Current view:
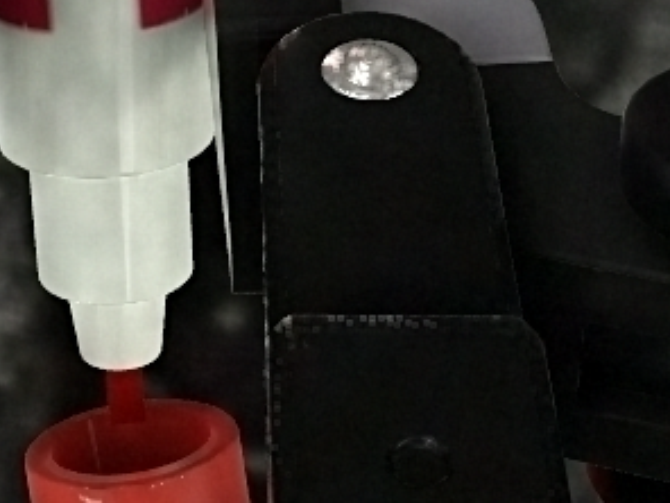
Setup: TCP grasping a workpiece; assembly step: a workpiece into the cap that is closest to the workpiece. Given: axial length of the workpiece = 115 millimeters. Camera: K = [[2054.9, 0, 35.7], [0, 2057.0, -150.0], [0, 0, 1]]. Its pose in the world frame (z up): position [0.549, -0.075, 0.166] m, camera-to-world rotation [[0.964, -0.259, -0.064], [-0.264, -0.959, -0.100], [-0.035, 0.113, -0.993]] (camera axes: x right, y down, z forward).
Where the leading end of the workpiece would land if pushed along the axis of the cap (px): [128, 432]
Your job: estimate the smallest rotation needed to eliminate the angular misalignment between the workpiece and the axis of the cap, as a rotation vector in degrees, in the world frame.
[-7, 1, 5]
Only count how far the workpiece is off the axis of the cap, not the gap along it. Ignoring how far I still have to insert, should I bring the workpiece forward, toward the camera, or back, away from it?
I should bring it forward.
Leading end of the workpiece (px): [126, 415]
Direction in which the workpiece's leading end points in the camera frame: [0.07, 0.97, 0.22]
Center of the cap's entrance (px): [130, 440]
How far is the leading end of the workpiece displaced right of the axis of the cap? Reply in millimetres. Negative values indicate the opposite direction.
0
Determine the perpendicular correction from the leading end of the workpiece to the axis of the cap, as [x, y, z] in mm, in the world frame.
[0.1, 0.0, 1.6]
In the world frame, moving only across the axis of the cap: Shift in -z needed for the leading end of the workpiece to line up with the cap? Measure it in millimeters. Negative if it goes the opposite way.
-2
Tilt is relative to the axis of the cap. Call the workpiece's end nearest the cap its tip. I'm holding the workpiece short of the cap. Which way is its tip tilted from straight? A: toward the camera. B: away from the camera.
B
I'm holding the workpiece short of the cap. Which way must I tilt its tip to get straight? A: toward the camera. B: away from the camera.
A
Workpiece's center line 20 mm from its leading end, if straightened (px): [87, 172]
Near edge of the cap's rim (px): [135, 472]
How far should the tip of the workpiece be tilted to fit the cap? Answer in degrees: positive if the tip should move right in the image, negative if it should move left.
+5°
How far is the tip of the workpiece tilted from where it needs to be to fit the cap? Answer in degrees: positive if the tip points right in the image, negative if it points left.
-5°
